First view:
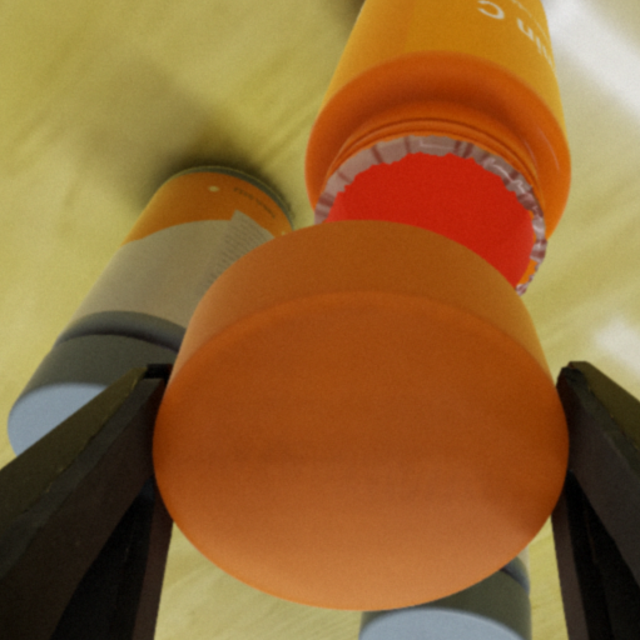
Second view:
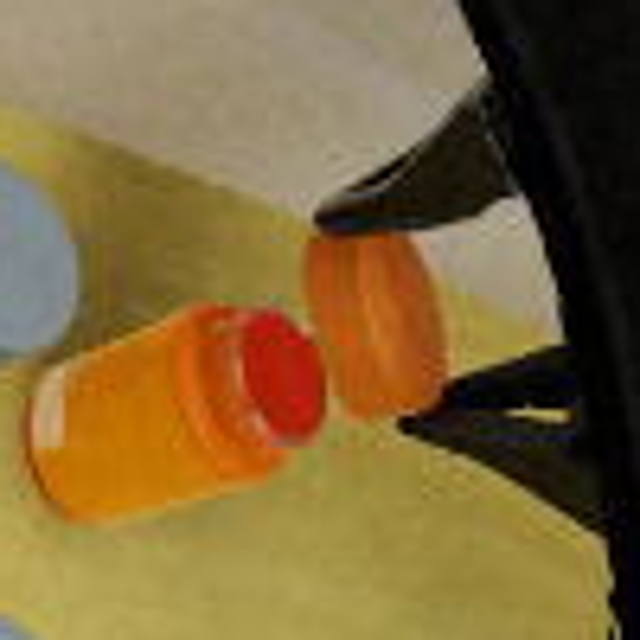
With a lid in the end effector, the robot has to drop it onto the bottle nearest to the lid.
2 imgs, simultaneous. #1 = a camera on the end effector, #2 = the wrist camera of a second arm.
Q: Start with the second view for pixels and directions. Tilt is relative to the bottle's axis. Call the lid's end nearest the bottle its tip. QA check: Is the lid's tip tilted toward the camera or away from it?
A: The tip is tilted 11° toward the camera.
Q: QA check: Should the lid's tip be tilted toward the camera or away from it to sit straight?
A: The tip should be tilted 11° away from the camera.
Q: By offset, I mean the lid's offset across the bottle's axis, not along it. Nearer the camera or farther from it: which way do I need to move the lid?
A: Farther from it.
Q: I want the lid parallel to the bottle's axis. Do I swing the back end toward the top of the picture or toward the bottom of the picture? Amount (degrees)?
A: 5° up
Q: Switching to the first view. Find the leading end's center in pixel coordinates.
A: [361, 380]
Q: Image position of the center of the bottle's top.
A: [428, 242]
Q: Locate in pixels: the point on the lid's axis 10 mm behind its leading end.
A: [361, 427]
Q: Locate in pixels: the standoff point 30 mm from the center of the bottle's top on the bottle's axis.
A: [413, 366]
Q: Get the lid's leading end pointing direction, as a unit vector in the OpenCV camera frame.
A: [-0.02, -0.44, 0.90]
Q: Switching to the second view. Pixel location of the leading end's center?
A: [349, 323]
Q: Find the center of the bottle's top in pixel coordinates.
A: [283, 374]
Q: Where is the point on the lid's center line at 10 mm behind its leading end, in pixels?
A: [380, 315]
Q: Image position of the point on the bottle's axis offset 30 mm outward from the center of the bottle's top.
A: [359, 347]
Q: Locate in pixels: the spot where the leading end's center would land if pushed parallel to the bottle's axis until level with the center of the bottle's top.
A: [268, 354]
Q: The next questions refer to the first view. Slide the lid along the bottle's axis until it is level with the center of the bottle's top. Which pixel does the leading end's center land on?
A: [387, 246]
